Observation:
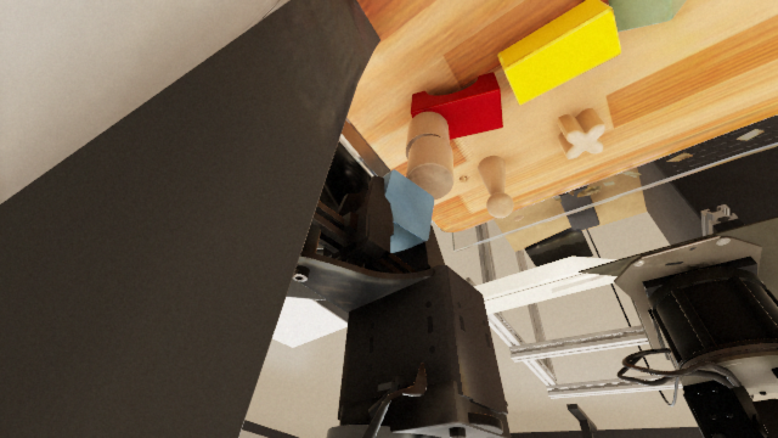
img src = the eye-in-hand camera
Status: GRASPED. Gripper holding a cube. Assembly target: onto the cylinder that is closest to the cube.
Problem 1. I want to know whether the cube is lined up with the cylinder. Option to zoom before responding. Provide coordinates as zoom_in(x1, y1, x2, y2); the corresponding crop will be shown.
zoom_in(340, 120, 500, 280)
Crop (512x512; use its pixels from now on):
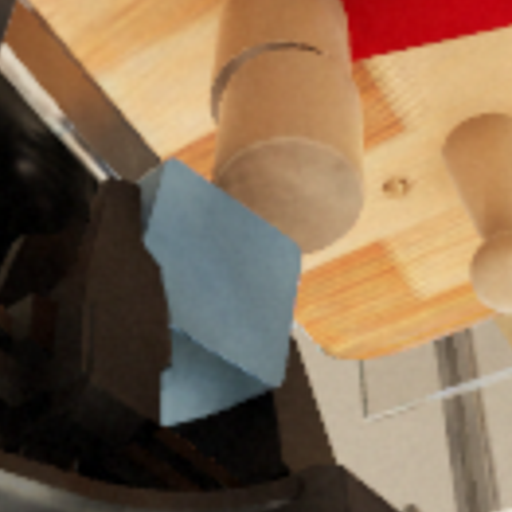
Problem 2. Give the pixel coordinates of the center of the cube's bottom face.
(183, 236)
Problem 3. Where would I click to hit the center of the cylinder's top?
(286, 203)
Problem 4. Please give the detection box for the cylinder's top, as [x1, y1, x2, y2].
[210, 140, 363, 259]
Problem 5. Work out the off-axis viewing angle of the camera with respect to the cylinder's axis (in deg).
39
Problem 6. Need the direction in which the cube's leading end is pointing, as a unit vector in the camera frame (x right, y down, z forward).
[0.21, -0.81, 0.54]
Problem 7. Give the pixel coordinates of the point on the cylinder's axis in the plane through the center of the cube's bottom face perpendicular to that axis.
(286, 259)
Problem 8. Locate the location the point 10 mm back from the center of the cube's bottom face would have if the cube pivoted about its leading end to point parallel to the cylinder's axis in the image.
(179, 275)
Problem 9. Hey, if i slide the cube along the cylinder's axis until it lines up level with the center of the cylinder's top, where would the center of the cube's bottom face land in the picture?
(190, 180)
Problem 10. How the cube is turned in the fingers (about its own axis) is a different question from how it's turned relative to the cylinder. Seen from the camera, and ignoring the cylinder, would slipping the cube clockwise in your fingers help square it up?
Yes
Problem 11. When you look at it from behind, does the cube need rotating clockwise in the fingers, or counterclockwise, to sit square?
clockwise
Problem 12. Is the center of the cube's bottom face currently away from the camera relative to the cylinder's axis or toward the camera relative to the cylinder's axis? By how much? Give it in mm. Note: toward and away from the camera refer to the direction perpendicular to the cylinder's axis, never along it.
4 mm toward
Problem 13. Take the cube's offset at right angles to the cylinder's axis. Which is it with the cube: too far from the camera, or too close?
Too close to the camera, 4 mm.
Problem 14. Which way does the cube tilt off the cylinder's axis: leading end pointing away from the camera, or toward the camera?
Toward
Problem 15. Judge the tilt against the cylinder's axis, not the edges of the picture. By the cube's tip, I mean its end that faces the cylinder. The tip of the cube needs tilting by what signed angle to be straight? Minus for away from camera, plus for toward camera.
-11°
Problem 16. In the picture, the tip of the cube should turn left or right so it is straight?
left
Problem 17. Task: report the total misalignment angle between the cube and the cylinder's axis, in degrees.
13
